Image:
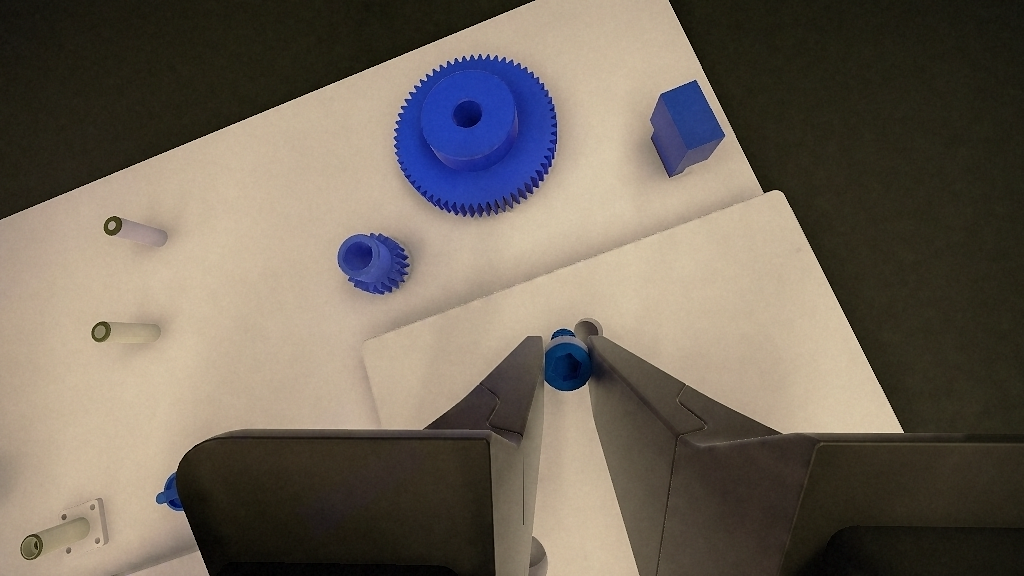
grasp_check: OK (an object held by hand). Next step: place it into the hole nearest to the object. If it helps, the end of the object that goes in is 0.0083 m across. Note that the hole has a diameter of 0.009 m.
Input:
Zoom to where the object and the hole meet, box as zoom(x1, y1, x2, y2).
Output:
zoom(500, 280, 620, 400)
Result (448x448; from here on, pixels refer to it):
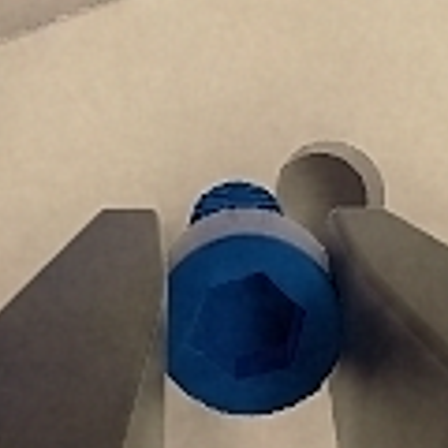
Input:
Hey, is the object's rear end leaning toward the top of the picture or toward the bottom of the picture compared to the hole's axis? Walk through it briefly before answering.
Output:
Leading end at x=237, y=227
20 mm back along its center line: x=246, y=294
If it were straight, that would be at x=240, y=222
The difference has a component of 71.8 px toward the bottom of the picture
At about 14.1 px/mm, that's 71.8 / 14.1 = 5.1 mm
Its rear end leans asin(5.1 / 20) = 15° that way, so its leading end points toward the top of the picture
Answer: Down
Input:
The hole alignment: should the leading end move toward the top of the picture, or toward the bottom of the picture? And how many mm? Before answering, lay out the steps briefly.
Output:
Leading end at x=237, y=227, hole at x=330, y=194
Gap along the axis ≈ 4.5 mm
Pushed straight in, it lands at x=236, y=227
Its miss has a component of 33.1 px toward the bottom of the picture
Scale that way ≈ 11.49 px/mm
Offset = 33.1 / 11.49 = 2.9 mm
Answer: Up, 2.9 mm
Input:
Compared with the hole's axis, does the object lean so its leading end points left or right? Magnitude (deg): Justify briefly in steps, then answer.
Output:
Leading end at x=237, y=227
20 mm back along its center line: x=246, y=294
If it were straight, that would be at x=240, y=222
The difference has a component of 4.9 px right
At about 14.05 px/mm, that's 4.9 / 14.05 = 0.3 mm
Its rear end leans asin(0.3 / 20) = 1° that way, so its leading end points left
Answer: Left, 1°
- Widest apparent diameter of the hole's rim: 107 px
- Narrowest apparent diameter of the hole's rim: 104 px
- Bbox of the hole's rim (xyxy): [277, 141, 382, 247]
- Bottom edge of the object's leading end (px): x=238, y=274
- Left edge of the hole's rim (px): x=276, y=194
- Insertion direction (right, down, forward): [0.12, 0.14, 0.98]
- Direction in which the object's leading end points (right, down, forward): [0.09, -0.11, 0.99]
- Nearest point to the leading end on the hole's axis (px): x=333, y=192
